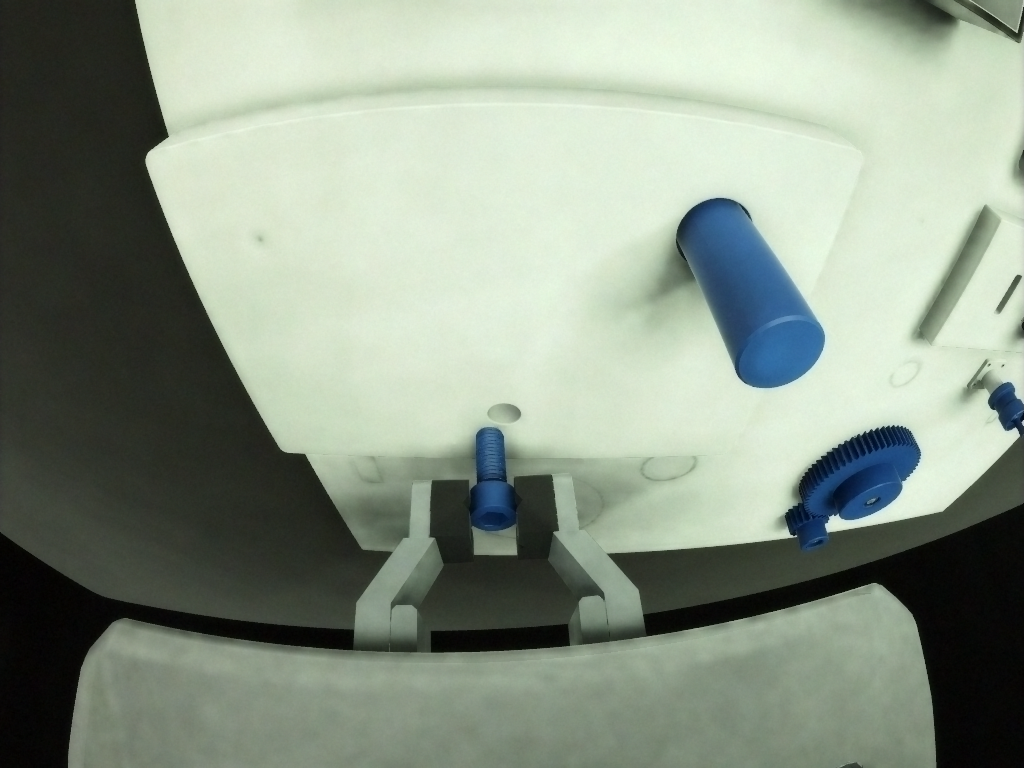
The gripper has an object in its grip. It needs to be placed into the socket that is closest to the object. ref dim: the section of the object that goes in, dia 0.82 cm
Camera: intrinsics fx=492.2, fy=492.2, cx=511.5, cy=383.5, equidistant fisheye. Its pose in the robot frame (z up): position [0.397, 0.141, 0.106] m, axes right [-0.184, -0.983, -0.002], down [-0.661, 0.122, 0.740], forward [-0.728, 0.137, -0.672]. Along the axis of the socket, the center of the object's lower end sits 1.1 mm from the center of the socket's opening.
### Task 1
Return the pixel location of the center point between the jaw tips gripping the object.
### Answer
(492, 483)
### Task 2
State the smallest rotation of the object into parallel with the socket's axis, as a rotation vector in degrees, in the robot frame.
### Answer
[-5, -4, 0]
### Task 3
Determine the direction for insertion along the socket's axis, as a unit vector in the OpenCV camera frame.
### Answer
[0.00, -0.74, 0.67]
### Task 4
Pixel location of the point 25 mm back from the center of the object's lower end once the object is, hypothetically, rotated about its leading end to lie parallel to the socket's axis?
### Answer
(487, 513)
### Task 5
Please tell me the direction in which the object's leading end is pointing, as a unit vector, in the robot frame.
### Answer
[-0.06, 0.09, -0.99]
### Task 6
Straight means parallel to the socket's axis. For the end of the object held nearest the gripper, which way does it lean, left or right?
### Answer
right
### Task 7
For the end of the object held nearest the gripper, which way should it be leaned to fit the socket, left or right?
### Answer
left
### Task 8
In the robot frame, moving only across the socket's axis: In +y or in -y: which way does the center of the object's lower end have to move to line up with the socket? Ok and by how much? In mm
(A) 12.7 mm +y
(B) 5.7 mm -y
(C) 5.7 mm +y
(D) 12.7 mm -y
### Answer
B
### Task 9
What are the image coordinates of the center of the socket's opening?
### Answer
(504, 414)
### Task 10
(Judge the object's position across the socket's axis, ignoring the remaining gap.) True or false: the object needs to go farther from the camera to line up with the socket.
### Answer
False
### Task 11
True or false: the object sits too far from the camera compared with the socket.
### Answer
True
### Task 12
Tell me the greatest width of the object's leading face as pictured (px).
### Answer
28 px
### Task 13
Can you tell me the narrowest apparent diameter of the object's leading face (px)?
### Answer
18 px
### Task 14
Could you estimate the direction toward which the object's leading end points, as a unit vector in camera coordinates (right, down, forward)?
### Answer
[-0.07, -0.68, 0.73]
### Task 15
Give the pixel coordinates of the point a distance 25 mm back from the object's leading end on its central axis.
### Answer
(494, 509)
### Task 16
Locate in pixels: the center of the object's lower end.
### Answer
(489, 436)
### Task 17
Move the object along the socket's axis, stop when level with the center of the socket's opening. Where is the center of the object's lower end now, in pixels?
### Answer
(489, 433)
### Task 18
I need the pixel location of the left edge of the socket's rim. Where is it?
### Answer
(487, 414)
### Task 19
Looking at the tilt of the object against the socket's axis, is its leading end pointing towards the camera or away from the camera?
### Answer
away
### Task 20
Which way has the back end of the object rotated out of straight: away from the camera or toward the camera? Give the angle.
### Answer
Toward the camera, 5°
